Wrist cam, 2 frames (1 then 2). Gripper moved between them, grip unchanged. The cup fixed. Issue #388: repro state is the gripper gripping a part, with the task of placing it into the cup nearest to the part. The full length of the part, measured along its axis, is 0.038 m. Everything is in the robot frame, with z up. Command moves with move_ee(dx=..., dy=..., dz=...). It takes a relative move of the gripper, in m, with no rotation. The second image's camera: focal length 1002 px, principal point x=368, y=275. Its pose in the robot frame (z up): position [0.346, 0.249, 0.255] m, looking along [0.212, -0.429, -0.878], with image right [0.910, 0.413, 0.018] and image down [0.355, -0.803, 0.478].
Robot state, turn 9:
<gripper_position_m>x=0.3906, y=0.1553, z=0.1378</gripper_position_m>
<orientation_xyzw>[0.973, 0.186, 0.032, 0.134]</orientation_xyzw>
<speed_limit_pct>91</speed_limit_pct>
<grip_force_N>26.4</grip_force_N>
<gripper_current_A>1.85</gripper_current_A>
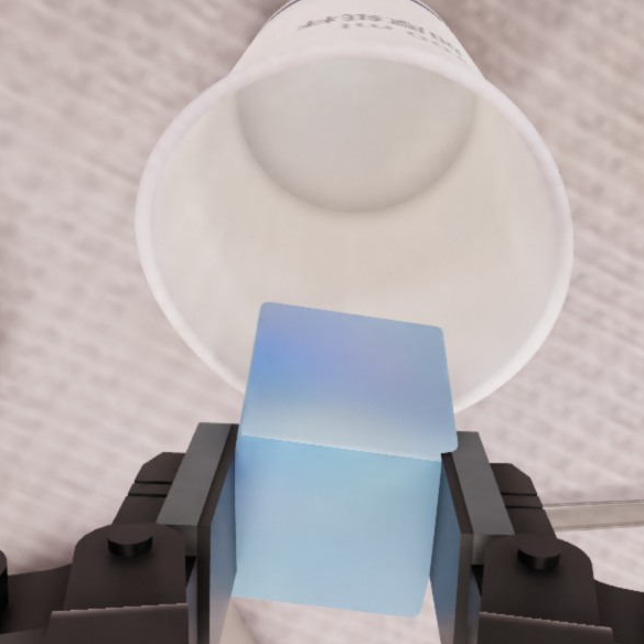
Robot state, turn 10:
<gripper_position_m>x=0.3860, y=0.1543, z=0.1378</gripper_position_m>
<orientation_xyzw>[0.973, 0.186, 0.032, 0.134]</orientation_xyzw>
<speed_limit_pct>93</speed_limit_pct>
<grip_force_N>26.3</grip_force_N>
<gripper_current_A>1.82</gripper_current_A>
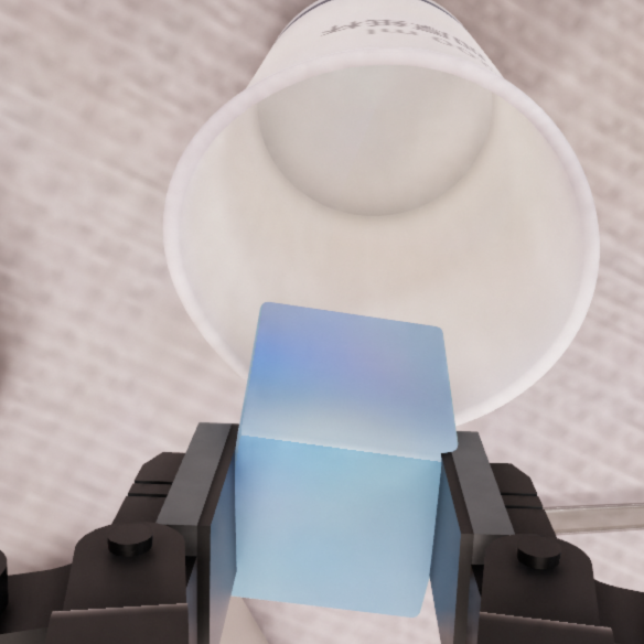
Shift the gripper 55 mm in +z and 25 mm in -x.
move_ee(dx=-0.0250, dy=0.0000, dz=0.0550)
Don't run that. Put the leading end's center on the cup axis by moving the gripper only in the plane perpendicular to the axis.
move_ee(dx=-0.0028, dy=0.0245, dz=0.0000)
